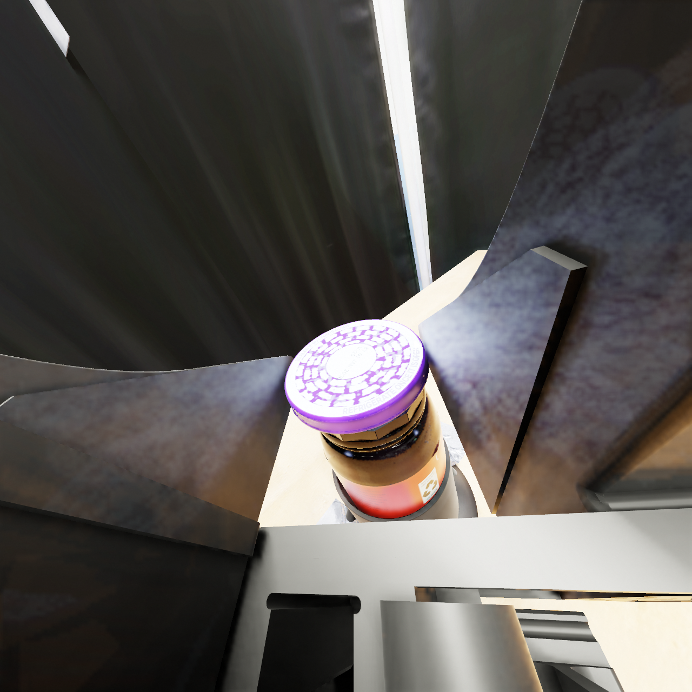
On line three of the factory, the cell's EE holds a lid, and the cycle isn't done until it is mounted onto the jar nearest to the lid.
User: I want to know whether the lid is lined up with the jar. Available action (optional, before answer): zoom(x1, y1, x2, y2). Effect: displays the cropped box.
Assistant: zoom(260, 310, 500, 550)
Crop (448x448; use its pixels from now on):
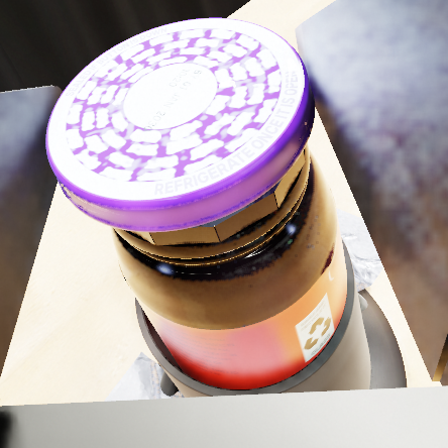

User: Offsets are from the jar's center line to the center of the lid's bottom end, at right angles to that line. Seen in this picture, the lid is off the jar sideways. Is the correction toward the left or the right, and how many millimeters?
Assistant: Toward the right, 1.4 mm

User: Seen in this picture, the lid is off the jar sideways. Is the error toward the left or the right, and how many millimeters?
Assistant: Toward the left, 1.4 mm
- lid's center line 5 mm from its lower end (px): (171, 99)
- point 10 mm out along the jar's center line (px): (181, 110)

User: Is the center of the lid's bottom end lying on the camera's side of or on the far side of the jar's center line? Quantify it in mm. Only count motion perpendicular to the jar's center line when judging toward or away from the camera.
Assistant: camera's side, 5.2 mm

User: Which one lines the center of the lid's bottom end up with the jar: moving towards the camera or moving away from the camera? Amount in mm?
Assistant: away, 5.2 mm

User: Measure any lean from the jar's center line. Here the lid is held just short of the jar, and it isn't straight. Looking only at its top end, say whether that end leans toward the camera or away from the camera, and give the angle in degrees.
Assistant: Toward the camera, 3°
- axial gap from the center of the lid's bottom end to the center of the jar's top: 13.3 mm
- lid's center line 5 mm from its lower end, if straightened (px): (171, 99)

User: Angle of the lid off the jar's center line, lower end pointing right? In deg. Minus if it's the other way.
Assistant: 0
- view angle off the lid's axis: 49 degrees
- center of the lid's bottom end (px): (177, 114)
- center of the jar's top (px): (191, 136)
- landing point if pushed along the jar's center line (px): (191, 150)
